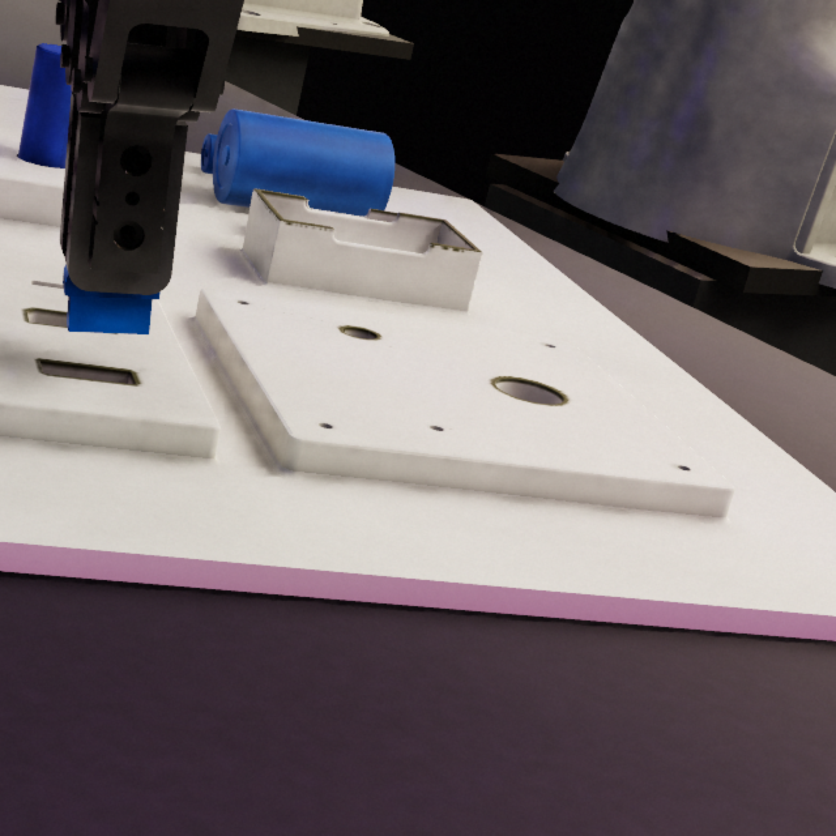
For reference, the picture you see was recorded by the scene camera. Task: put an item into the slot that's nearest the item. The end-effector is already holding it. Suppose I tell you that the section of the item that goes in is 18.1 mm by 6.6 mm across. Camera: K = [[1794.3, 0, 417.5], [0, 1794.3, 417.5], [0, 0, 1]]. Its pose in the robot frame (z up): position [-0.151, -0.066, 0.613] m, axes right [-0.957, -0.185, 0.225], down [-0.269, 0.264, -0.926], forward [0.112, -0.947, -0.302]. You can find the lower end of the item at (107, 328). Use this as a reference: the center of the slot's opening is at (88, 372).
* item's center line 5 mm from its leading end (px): (109, 307)
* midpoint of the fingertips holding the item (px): (116, 243)
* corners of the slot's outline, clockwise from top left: (39, 360), (130, 371), (136, 384), (44, 373)
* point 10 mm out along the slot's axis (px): (95, 329)
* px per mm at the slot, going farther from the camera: 1.4
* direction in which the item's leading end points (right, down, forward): [-0.14, 0.93, 0.34]
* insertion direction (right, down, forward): [-0.22, 0.93, 0.30]
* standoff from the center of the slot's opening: 10 mm
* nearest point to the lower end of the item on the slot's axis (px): (95, 330)
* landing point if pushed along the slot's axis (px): (100, 369)
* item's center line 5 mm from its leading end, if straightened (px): (111, 307)
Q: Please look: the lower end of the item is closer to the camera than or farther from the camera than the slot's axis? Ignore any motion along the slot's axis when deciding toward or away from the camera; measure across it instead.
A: farther
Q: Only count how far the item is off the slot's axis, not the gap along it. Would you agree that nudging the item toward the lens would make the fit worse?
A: No
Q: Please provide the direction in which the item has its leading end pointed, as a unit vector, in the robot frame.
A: [-0.08, -0.05, -1.00]
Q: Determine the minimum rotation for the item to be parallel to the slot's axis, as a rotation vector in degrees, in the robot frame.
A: [3, -5, 0]
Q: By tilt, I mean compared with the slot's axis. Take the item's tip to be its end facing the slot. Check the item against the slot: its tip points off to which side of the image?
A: Right
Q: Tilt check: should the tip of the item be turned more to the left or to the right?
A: left
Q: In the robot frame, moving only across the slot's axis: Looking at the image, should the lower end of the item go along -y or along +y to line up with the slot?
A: +y
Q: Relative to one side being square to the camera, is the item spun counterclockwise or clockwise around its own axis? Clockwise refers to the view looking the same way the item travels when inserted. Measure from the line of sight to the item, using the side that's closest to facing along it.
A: counterclockwise
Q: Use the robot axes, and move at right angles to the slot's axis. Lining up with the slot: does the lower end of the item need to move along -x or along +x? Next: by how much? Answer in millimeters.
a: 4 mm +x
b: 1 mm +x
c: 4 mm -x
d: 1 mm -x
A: b
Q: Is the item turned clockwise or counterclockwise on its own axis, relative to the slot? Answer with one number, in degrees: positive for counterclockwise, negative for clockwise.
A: -0.9
